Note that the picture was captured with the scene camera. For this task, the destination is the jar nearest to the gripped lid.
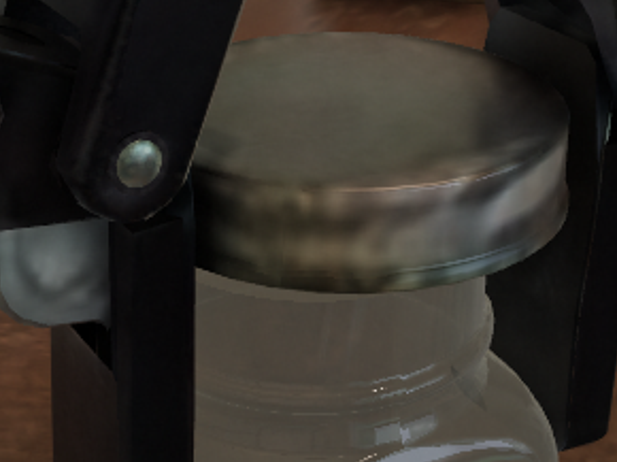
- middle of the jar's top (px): (314, 220)
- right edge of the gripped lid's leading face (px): (568, 201)
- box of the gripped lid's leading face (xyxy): [125, 117, 567, 297]
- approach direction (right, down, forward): [0.02, 0.90, 0.44]
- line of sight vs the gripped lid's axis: 66.2 deg
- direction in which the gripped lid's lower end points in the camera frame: [0.01, 0.90, 0.44]
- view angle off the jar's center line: 65.4 deg
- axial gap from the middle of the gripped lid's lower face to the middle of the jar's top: 5 mm
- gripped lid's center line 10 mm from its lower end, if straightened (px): (346, 106)
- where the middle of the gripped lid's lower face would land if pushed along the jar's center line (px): (343, 241)
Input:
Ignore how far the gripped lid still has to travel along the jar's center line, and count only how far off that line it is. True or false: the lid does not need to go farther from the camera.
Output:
False
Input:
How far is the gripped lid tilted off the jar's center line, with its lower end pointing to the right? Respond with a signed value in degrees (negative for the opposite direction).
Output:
-0.3
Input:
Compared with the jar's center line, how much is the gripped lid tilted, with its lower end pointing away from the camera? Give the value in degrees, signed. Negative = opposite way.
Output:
-0.1
